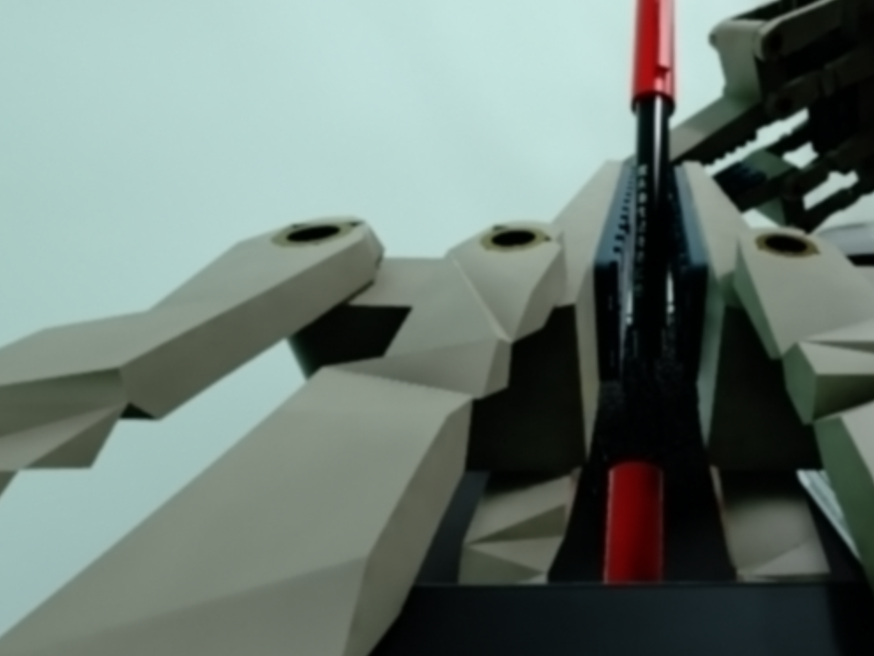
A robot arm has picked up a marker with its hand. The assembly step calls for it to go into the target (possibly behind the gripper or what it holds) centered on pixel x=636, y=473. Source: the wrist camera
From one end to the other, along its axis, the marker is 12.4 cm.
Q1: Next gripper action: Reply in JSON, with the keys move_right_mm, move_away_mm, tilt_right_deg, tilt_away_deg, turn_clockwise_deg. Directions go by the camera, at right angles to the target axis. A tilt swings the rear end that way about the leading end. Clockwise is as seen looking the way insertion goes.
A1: {"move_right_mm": -2.0, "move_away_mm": 0.4, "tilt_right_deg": 0, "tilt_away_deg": 28, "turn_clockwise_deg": 0}
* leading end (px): (648, 379)
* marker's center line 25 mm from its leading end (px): (650, 272)
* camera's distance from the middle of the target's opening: 8.3 cm
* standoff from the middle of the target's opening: 19.9 mm
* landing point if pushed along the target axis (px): (647, 472)
